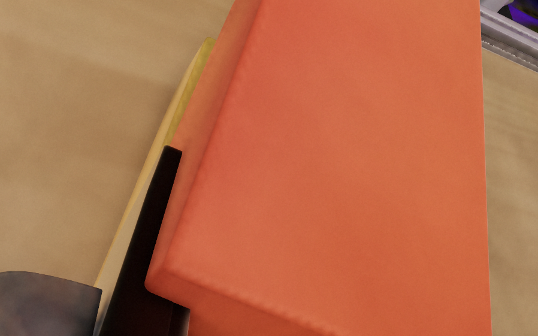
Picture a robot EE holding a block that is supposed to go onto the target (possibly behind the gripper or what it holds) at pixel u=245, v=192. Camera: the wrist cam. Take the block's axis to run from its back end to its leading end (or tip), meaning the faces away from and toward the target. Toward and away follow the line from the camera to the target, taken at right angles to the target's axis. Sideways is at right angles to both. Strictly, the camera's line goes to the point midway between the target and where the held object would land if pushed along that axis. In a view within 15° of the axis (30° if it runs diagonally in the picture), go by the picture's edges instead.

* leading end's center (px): [264, 180]
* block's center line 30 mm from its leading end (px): [355, 88]
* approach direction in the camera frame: [-0.48, 0.48, 0.73]

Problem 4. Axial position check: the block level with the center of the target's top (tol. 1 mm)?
no
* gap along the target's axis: 10.2 mm
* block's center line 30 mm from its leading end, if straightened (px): [358, 90]
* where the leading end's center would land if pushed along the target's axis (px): [241, 202]

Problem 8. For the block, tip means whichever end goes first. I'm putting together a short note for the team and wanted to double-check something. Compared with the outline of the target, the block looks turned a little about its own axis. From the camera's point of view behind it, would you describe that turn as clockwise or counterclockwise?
Clockwise

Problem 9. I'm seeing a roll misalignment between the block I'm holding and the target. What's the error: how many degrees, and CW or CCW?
2.1° CW

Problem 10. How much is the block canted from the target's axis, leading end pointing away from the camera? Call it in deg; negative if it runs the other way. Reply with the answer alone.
0.5

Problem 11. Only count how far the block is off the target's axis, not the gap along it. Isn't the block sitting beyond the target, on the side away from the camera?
No

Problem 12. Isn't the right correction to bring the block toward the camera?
No

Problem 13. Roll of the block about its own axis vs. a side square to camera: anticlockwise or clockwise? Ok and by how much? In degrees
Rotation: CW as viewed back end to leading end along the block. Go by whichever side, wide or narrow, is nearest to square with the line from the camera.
anticlockwise, 23.6°

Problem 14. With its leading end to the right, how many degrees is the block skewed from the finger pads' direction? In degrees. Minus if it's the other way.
0.6
